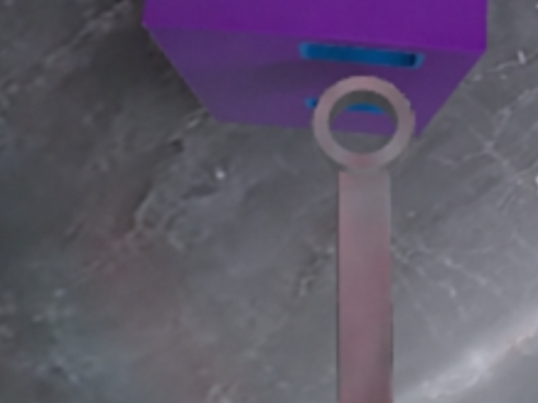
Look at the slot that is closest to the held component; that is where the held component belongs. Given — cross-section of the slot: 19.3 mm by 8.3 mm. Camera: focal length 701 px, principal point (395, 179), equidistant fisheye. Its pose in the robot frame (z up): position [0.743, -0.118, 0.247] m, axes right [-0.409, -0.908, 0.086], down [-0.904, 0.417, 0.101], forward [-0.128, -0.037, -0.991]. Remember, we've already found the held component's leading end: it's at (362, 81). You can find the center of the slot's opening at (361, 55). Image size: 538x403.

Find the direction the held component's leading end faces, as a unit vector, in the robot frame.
[0.83, -0.39, -0.40]
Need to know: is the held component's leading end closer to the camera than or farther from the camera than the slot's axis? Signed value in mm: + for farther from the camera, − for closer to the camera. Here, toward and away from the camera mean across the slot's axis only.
-3.1
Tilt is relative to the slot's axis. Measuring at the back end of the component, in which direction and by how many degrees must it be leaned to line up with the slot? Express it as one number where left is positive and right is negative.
+5°
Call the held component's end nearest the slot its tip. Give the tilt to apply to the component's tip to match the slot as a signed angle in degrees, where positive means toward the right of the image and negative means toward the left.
+5°
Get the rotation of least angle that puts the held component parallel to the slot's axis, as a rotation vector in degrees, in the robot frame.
[-6, -9, -4]
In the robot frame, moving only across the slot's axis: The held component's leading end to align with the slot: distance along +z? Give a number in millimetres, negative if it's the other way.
-3.1
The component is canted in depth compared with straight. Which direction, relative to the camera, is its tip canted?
Away from the camera
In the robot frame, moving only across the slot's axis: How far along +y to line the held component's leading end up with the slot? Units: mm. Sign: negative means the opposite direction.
0.7
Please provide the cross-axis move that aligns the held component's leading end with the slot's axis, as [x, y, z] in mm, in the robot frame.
[-0.4, 0.7, -3.1]
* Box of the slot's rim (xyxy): [305, 43, 419, 67]
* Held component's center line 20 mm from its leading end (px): (363, 195)
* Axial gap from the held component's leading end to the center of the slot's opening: 5.4 mm
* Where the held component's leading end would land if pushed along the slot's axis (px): (365, 50)
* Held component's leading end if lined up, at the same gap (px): (358, 85)
